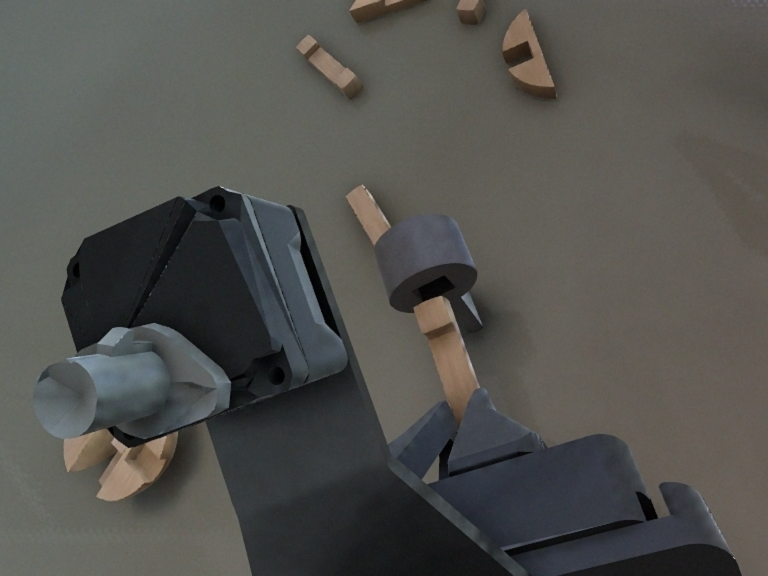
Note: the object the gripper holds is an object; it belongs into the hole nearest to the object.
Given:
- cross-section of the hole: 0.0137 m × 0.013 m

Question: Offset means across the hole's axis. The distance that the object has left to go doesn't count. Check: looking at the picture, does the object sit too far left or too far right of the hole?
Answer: Too far left

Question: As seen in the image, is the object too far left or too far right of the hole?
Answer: Too far left

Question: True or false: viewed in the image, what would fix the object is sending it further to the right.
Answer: True

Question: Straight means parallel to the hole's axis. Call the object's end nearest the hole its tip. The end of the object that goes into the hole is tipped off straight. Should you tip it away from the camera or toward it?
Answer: away

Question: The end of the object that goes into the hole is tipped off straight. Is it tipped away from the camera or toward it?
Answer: toward

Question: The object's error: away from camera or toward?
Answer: Toward the camera.

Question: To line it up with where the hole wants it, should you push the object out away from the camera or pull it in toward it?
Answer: Push out

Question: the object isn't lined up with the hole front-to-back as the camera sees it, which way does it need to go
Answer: back, away from the camera
